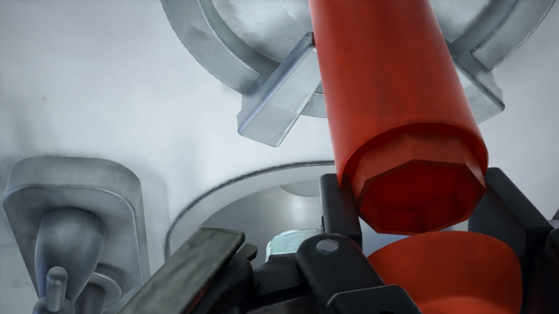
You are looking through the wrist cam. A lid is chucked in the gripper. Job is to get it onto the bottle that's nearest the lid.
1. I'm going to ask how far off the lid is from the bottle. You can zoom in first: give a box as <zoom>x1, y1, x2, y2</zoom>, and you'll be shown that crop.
<zoom>290, 54, 550, 314</zoom>
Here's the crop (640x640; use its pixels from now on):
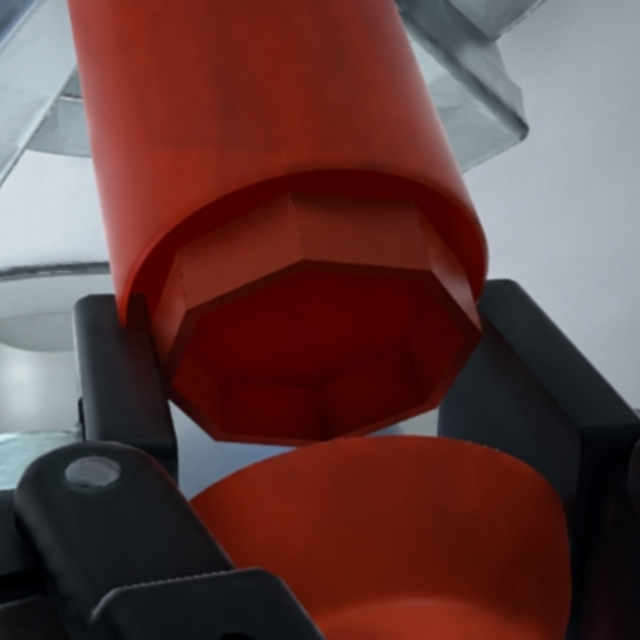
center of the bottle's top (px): x=317, y=361
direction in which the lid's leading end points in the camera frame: [-0.01, -0.75, 0.66]
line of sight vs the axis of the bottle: 54.4 degrees
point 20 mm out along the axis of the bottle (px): x=356, y=555
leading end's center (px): x=353, y=550
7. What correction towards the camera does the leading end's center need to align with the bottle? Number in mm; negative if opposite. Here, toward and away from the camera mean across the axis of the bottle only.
5.2
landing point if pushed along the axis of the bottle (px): x=322, y=393
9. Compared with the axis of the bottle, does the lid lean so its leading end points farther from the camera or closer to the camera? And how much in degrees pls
farther, 0.8 degrees
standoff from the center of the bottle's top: 16.6 mm
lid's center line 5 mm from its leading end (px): x=362, y=601
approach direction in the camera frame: [-0.02, -0.76, 0.65]
